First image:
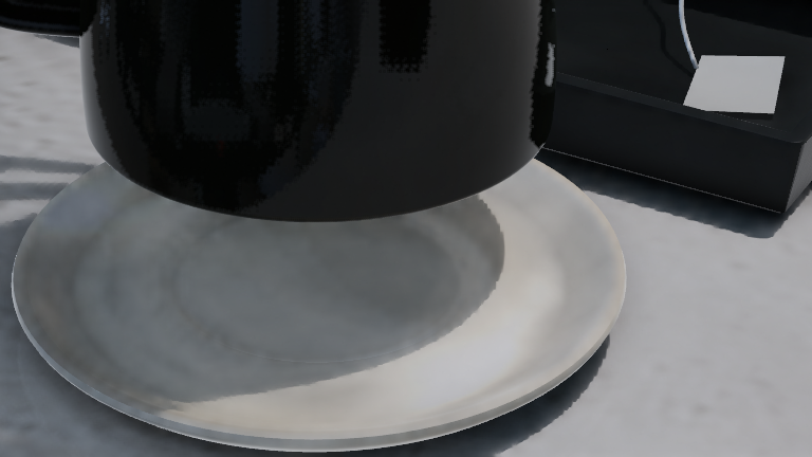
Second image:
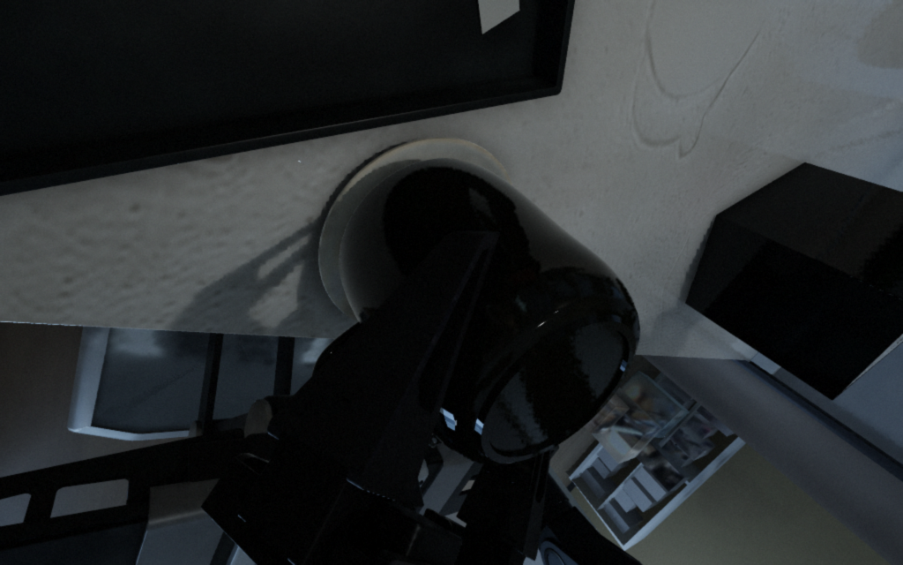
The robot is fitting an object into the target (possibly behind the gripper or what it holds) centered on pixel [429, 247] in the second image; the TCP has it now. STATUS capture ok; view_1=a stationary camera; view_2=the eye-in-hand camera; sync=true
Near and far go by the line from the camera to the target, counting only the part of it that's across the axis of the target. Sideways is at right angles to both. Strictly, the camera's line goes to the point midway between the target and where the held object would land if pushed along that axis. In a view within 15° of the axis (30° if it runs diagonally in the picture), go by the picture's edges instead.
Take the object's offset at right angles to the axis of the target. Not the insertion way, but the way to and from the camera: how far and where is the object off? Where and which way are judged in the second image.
15.6 mm too close to the camera
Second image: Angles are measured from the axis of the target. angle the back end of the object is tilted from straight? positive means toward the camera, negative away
+3°
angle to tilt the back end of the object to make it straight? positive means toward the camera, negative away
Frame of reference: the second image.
-3°
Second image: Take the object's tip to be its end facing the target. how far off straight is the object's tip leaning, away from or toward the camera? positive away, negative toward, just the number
+3°
